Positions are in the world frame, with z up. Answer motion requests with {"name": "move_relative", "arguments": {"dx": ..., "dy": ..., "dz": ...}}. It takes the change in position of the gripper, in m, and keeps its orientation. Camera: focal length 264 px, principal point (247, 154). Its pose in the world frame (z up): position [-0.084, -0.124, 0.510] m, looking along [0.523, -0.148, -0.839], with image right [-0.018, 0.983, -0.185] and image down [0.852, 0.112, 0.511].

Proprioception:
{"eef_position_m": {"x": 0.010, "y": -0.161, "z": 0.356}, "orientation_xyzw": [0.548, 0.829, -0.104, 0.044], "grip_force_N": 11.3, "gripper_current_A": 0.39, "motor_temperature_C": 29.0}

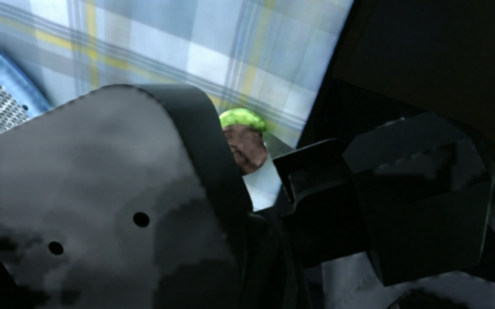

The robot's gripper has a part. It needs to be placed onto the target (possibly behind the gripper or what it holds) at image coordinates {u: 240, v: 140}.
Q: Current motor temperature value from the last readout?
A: 29.0 C
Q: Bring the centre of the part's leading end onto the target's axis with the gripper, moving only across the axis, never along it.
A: {"name": "move_relative", "arguments": {"dx": -0.004, "dy": 0.001, "dz": 0.000}}
